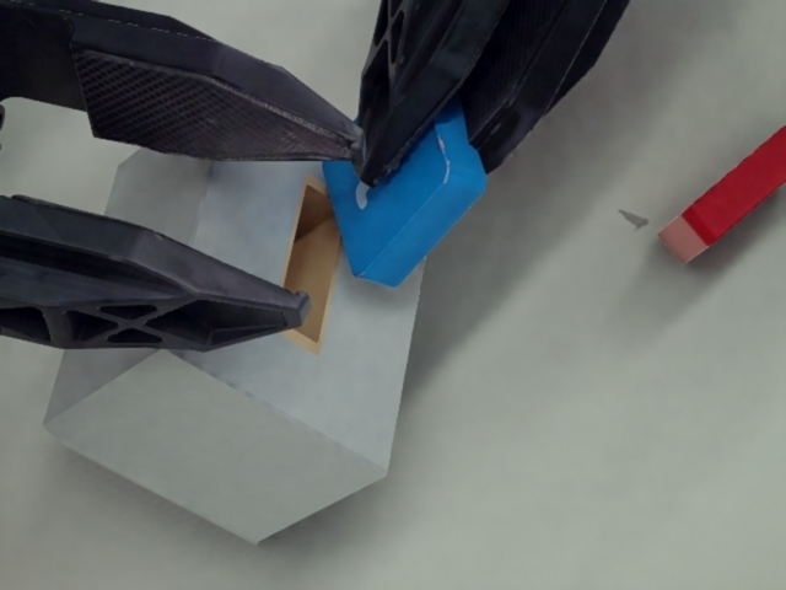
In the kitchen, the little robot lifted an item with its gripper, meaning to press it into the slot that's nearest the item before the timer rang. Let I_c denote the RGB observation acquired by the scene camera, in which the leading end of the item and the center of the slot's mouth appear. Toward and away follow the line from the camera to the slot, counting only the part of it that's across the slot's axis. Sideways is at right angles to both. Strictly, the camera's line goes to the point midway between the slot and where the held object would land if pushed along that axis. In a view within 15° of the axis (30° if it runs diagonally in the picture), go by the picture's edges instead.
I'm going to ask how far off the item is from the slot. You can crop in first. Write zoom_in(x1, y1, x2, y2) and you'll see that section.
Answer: zoom_in(200, 30, 600, 430)
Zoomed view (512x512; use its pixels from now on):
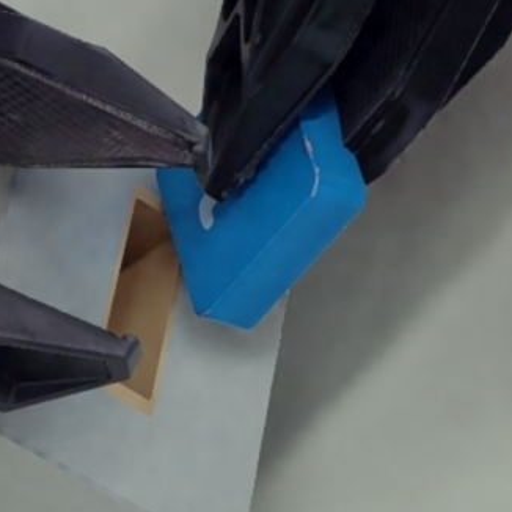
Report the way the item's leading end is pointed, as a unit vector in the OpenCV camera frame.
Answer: [-0.57, 0.61, 0.55]
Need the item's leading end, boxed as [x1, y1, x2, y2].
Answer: [151, 169, 245, 336]
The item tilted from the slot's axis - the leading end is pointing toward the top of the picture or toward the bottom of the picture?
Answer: Down
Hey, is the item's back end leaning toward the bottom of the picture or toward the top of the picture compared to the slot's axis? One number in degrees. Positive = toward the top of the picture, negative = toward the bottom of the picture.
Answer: 13
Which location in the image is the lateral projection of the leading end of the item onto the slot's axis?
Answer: x=159, y=287
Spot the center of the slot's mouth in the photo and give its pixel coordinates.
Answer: x=143, y=297
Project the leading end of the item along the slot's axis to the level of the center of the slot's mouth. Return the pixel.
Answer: x=182, y=261
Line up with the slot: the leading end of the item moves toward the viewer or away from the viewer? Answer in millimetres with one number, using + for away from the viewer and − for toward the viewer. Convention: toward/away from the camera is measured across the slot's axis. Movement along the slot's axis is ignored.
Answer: -11
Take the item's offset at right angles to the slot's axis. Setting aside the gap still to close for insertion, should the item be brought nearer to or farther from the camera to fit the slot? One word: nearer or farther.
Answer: nearer
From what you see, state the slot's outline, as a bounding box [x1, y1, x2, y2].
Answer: [97, 196, 186, 401]
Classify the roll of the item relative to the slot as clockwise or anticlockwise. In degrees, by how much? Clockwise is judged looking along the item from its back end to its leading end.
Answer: 16° anticlockwise
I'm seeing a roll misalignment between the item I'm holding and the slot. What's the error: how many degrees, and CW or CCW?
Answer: 16° CCW
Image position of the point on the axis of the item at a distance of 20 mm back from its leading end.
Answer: x=272, y=166
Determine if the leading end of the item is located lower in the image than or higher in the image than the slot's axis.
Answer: Higher
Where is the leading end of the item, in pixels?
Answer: x=198, y=251
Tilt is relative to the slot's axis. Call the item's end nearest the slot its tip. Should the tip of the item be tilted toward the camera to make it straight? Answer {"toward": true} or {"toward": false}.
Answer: {"toward": false}
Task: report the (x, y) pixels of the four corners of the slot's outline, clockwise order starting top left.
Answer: x=136, y=196, x=186, y=228, x=150, y=401, x=97, y=369
